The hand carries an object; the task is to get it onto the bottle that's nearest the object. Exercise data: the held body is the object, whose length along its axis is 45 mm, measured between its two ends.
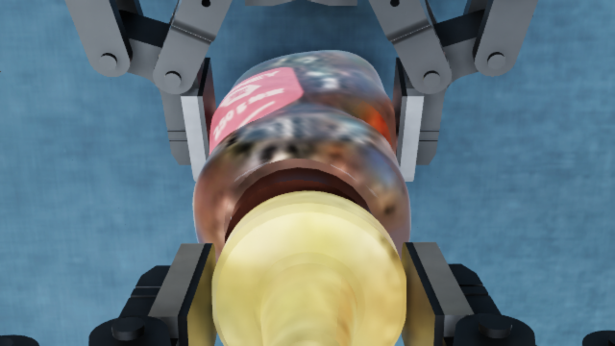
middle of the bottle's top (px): [301, 253]
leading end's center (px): [309, 280]
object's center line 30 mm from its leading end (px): [309, 328]
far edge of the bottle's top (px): [300, 321]
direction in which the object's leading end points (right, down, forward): [0.00, -0.15, 0.99]
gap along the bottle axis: 7.6 mm
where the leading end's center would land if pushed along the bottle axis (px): [309, 265]

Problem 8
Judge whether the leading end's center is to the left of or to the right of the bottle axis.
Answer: right

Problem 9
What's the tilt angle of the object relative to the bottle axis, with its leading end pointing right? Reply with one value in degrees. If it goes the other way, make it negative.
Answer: 0.1

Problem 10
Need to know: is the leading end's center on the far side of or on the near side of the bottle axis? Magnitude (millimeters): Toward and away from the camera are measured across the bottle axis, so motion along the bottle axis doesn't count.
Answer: far side, 3.2 mm

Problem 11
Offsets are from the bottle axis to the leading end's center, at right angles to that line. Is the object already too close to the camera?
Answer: No

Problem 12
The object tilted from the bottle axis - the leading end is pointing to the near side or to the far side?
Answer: far side

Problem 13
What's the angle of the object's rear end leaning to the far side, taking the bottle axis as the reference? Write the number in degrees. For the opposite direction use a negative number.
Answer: -10.6
